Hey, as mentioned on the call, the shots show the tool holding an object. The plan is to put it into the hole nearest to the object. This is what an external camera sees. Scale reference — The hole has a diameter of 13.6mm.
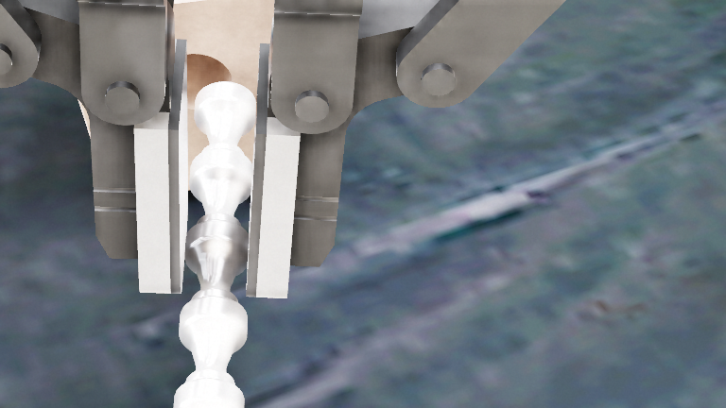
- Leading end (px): [225, 101]
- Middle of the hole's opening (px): [196, 82]
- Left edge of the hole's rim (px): [159, 78]
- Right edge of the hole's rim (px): [232, 85]
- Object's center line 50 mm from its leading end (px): [213, 322]
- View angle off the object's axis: 46 degrees
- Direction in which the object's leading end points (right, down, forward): [-0.01, -0.75, 0.66]
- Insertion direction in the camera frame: [0.00, -0.69, 0.72]
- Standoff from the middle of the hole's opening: 12.8 mm
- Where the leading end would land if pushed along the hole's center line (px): [229, 56]
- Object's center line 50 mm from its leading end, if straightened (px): [208, 305]
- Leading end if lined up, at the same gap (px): [191, 127]
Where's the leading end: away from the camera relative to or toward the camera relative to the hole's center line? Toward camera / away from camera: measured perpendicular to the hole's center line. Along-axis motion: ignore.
Toward
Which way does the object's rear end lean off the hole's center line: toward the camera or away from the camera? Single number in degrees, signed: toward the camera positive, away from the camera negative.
-5
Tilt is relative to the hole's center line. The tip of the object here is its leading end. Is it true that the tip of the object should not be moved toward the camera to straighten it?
Yes
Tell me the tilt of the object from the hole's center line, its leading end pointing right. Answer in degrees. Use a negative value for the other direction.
-1
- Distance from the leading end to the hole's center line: 9.0 mm
